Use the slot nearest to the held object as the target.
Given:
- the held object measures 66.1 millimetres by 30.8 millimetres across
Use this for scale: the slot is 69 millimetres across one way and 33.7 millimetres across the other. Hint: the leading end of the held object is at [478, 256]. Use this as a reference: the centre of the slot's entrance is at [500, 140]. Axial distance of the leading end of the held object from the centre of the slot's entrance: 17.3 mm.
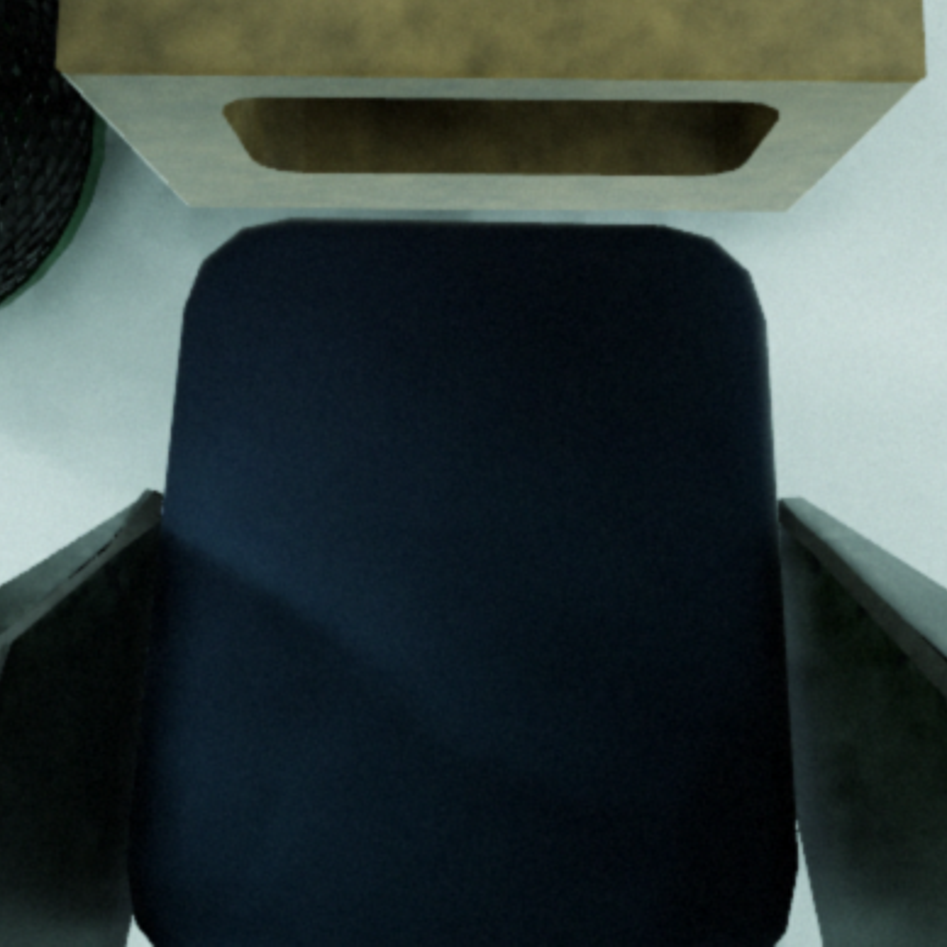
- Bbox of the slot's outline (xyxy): [211, 96, 792, 176]
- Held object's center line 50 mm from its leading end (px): [468, 676]
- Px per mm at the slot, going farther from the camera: 2.2
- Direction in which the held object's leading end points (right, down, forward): [0.01, -0.94, 0.33]
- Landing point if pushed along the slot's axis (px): [479, 120]
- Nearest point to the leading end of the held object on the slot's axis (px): [500, 269]
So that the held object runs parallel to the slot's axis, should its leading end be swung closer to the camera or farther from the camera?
Closer
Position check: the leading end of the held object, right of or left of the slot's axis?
Left
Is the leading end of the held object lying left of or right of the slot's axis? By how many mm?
Left, 2.8 mm
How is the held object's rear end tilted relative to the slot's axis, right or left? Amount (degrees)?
Left, 1°
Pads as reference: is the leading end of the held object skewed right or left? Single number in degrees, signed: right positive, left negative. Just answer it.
1
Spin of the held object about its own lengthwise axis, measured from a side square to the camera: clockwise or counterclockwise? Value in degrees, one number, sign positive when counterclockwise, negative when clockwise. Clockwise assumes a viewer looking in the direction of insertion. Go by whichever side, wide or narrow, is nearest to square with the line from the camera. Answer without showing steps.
0
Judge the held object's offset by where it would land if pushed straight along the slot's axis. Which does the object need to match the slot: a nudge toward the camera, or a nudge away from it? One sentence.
It needs a nudge away from the camera.
